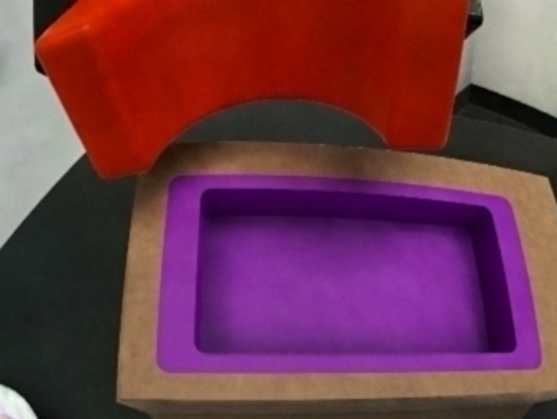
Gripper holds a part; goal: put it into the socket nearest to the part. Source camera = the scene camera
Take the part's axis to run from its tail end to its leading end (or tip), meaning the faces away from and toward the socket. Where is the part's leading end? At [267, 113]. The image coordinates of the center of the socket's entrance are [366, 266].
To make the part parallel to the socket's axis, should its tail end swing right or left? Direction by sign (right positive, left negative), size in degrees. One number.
13
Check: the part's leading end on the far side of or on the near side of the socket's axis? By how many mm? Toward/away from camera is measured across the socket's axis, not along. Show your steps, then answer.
Leading end at [267, 113], socket at [366, 266]
Gap along the axis ≈ 14.5 mm
Pushed straight in, it lands at [263, 159]
Its miss has a component of 74.2 px to the far side
Scale that way ≈ 4.04 px/mm
Offset = 74.2 / 4.04 = 18.4 mm
Final answer: 18.4 mm to the far side
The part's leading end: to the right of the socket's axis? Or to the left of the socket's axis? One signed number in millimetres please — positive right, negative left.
-26.5
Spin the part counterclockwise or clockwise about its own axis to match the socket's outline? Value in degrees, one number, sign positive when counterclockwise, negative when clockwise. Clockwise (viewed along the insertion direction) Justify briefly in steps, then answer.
Across its leading end, its midline runs from [117, 137] to [425, 108]
Matched to the socket, that would run from [117, 137] to [425, 107]
So it's rolled about 1° clockwise
Final answer: 1
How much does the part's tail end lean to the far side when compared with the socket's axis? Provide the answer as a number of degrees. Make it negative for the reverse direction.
10
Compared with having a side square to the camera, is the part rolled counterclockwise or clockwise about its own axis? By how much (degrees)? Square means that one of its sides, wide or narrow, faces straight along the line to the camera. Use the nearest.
4 degrees clockwise
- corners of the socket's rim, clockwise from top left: [201, 188], [490, 206], [517, 353], [193, 353]
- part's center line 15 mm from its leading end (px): [256, 43]
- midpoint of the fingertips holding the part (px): [258, 70]
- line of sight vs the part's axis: 58 degrees
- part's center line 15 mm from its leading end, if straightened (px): [272, 53]
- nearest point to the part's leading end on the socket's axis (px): [389, 232]
